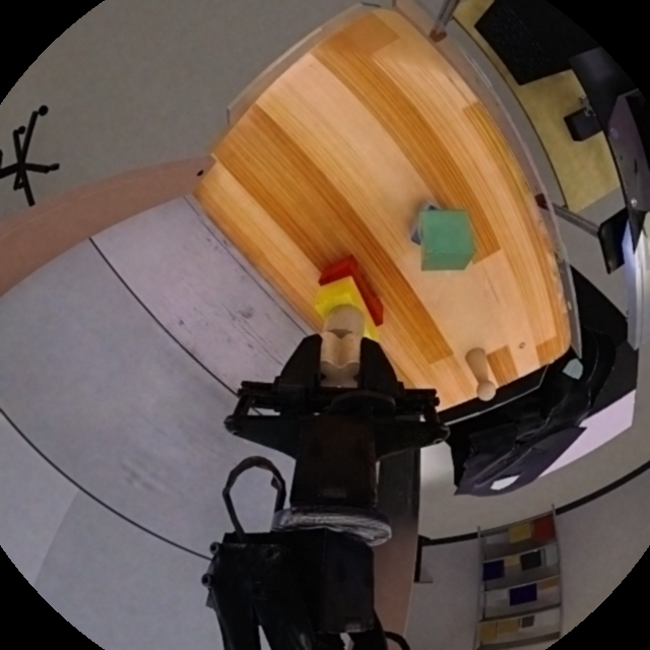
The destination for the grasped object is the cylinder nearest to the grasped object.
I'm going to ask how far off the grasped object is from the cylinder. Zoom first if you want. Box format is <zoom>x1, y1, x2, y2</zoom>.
<zoom>310, 280, 420, 390</zoom>
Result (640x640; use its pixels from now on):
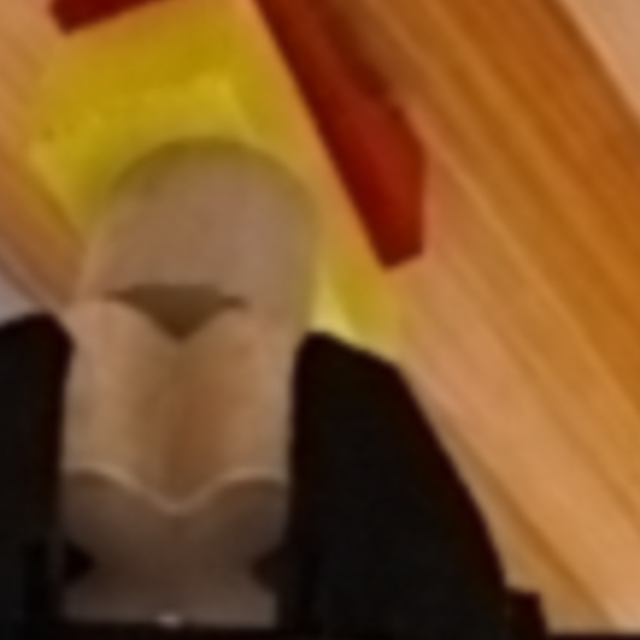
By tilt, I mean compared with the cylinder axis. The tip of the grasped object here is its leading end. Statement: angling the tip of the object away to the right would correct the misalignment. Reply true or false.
true
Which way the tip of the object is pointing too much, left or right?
It points too much to the left.
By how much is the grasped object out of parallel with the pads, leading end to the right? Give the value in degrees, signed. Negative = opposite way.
0
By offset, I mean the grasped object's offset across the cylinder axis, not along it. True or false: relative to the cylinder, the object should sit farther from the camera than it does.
True
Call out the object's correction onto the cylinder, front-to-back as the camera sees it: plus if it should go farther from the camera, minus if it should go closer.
+2 mm
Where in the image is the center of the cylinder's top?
(179, 382)
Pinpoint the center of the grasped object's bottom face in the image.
(177, 396)
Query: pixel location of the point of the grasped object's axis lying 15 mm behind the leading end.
(173, 494)
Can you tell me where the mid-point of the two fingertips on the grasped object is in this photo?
(176, 415)
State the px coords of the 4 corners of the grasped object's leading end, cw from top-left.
(56, 297), (303, 304), (286, 485), (62, 478)
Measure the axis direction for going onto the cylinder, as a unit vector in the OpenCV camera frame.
[0.19, -0.58, 0.79]
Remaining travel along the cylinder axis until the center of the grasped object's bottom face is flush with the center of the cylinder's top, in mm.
4 mm
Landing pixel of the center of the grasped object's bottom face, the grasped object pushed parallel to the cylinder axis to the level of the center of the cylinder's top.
(182, 372)
